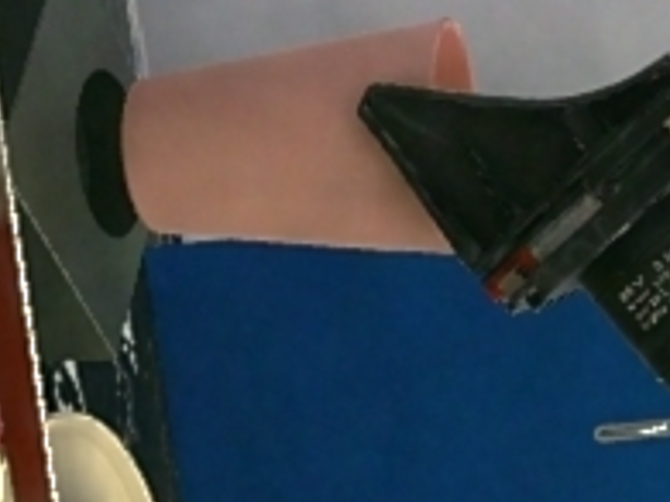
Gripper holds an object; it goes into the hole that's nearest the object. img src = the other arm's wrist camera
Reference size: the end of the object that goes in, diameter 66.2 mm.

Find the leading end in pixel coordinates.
(150, 156)
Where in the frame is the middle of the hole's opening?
(110, 155)
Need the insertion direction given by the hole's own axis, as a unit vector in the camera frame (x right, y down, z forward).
[-0.97, -0.02, 0.25]
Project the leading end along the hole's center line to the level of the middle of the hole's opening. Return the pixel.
(104, 159)
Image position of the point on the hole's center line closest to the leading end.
(156, 152)
